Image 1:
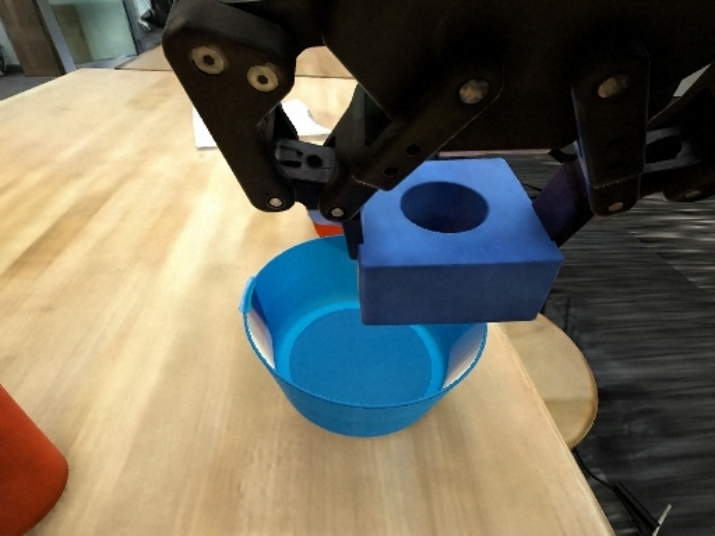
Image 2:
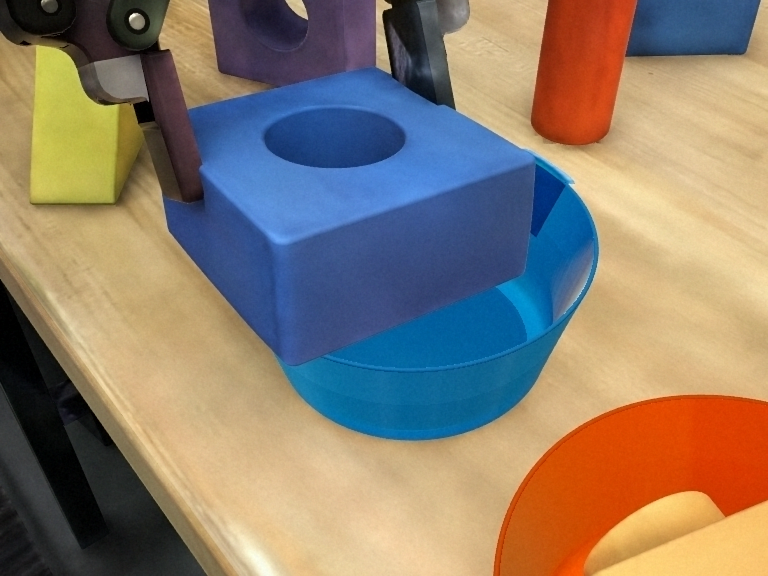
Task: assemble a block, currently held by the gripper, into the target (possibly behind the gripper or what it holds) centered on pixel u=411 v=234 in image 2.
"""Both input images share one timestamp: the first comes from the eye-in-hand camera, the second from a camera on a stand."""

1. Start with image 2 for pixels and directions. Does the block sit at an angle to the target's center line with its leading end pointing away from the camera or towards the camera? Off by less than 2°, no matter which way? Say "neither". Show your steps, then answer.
If it were straight, the block would be seen about 49° from end-on
It's seen about 57° from end-on
Its upper end leans 57 - 49 = 8° away from the camera, so its leading end points towards the camera
Final answer: Towards
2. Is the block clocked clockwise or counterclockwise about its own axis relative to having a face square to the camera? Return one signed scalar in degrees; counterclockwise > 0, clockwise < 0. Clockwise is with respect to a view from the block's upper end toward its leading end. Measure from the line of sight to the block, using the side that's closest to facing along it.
30
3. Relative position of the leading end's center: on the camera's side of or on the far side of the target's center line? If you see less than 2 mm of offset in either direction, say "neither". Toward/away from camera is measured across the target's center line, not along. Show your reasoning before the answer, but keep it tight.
Image 2: leading end at [341, 253], target at [411, 234]
Image 1: leading end at [432, 264], target at [366, 299]
Let g be the gap along the axis, d the offset away from image 2's camera, and s the offset to the right in image 2
s ≈ -21.7 mm
In image 2 it looks -5.5 mm out along the axis: 0.77 g + 0.63 d + 0.03 s = -5.5
In image 1 it looks 21.1 mm out along the axis: 0.73 g - 0.61 d + 0.31 s = 21.1
Solving: g = 15.7 mm, d = -26.9 mm
Final answer: Camera's side
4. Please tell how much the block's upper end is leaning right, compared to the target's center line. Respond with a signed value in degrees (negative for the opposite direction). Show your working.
Leading end at [341, 253]
30 mm back along its center line: [338, 160]
If it were straight, that would be at [335, 168]
The difference has a component of 2.5 px right
At about 3.72 px/mm, that's 2.5 / 3.72 = 0.7 mm
Its upper end leans asin(0.7 / 30) = 1° that way, so its leading end points left
Final answer: 1
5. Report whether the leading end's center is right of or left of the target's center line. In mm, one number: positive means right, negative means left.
-21.7
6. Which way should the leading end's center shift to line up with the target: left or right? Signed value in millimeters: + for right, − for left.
21.7
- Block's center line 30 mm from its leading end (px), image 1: [440, 216]
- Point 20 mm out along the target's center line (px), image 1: [370, 269]
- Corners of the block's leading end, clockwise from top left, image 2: [165, 233], [379, 167], [529, 274], [288, 374]
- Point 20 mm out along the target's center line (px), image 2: [411, 184]
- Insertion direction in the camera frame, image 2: [0.02, 0.73, 0.68]
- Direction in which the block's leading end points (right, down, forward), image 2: [0.00, 0.81, 0.58]
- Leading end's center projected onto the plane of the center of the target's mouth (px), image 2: [344, 292]
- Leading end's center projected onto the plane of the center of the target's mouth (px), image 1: [427, 287]
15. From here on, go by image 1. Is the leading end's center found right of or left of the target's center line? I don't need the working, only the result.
Right
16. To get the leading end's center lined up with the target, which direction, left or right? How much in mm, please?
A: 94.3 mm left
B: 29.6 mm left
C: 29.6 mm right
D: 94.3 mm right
B
